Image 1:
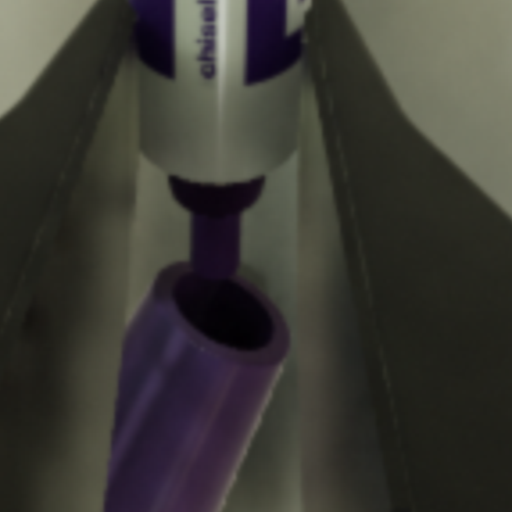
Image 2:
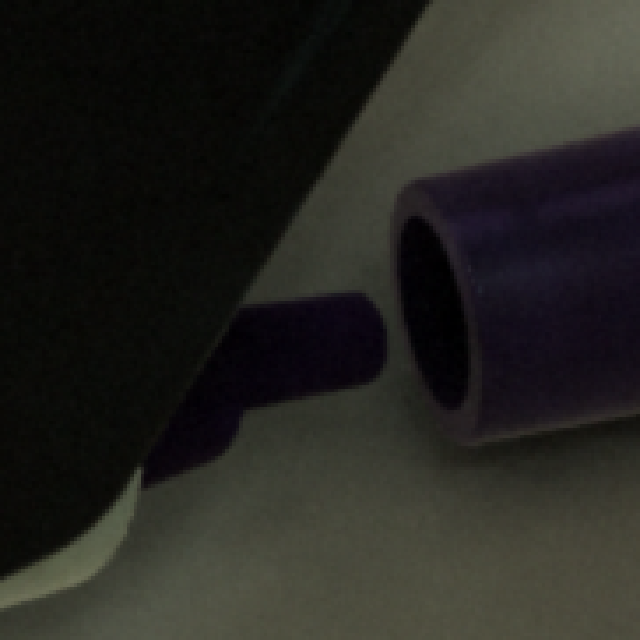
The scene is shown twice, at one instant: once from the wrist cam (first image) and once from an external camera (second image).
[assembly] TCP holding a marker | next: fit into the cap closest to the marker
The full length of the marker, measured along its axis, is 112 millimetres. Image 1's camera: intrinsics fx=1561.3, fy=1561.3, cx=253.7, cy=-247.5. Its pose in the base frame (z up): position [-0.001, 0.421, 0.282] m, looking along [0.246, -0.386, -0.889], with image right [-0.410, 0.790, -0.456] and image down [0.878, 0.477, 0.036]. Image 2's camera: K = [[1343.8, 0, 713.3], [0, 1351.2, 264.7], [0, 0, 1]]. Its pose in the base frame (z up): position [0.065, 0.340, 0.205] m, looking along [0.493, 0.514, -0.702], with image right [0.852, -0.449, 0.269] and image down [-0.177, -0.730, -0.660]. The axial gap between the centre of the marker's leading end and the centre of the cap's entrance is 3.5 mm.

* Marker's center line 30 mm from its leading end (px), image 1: (219, 31)
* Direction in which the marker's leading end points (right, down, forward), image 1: [-0.02, 0.89, 0.45]
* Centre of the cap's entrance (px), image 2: (432, 313)
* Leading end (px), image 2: (384, 333)

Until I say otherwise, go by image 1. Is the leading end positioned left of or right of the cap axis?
Left

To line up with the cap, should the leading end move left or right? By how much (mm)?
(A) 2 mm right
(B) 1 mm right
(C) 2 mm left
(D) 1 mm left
A
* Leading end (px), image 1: (215, 276)
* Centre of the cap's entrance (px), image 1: (223, 310)

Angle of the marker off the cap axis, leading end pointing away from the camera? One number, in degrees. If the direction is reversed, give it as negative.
+18
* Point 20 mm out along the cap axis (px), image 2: (44, 395)
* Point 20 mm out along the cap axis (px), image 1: (307, 147)
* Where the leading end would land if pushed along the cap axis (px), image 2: (447, 320)
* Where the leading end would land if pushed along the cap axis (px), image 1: (200, 304)
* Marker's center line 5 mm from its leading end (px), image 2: (308, 346)

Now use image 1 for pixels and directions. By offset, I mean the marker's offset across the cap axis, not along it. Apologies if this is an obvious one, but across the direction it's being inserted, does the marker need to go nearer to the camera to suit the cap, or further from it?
further

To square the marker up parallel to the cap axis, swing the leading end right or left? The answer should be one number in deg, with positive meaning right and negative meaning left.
-19

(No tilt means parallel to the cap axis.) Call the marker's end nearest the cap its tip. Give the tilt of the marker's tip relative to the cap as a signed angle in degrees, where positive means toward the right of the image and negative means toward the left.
+19°
